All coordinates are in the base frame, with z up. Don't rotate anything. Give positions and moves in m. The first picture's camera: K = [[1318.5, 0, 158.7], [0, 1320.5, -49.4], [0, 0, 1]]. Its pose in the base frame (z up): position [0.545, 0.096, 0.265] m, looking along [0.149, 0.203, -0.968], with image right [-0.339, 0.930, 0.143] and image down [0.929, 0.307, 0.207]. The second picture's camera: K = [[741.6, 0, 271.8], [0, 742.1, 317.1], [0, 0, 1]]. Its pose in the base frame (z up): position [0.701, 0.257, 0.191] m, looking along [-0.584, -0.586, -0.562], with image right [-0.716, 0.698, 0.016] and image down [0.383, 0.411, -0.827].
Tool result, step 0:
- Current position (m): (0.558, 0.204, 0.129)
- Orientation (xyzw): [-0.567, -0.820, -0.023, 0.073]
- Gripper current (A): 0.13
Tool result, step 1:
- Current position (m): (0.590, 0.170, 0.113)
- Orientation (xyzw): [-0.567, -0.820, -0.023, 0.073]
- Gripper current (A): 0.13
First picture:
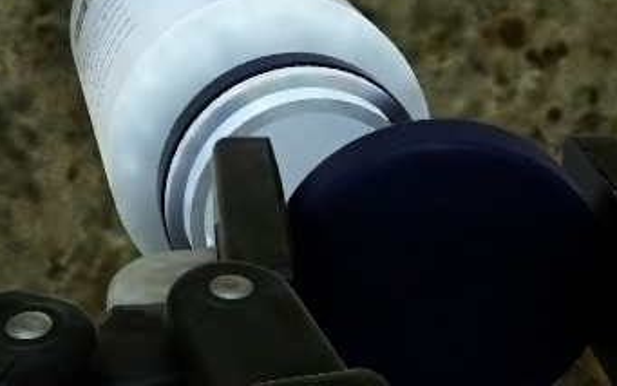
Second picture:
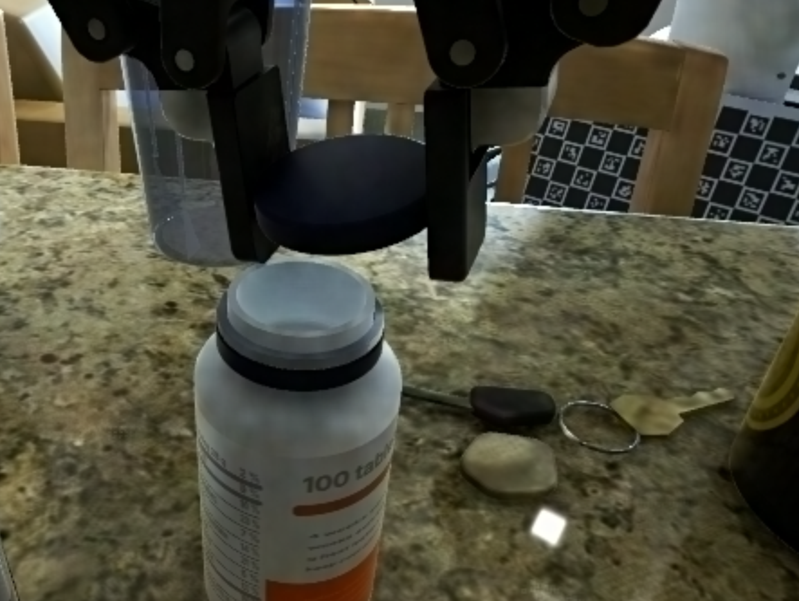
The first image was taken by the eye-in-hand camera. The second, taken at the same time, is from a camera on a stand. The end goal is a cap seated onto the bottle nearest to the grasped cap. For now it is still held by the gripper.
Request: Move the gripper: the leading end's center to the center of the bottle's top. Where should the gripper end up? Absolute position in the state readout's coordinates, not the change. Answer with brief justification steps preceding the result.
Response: Now at (0.590, 0.170, 0.113)
Move by (0.006, -0.007, -0.023)
x: 0.590 + 0.006 = 0.596
y: 0.170 - 0.007 = 0.163
z: 0.113 - 0.023 = 0.090
Final answer: (0.596, 0.163, 0.090)
